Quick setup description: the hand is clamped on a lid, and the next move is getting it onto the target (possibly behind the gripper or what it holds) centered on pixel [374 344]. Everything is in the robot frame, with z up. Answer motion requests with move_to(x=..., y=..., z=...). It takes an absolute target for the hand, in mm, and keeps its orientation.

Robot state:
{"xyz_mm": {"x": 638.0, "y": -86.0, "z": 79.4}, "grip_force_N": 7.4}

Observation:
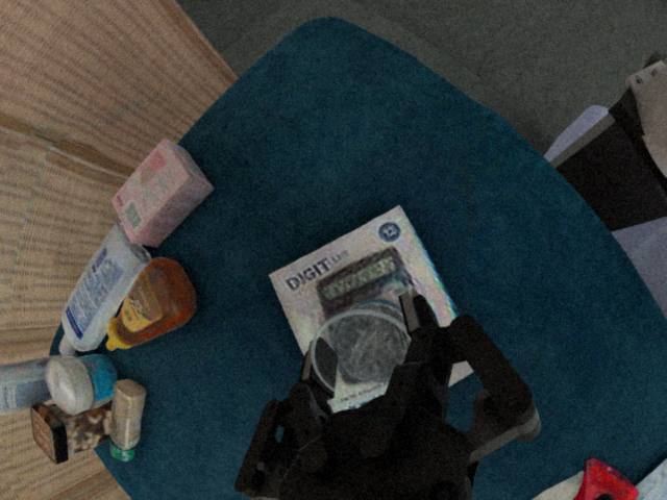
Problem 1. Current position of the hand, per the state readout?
{"x": 638.0, "y": -86.0, "z": 79.4}
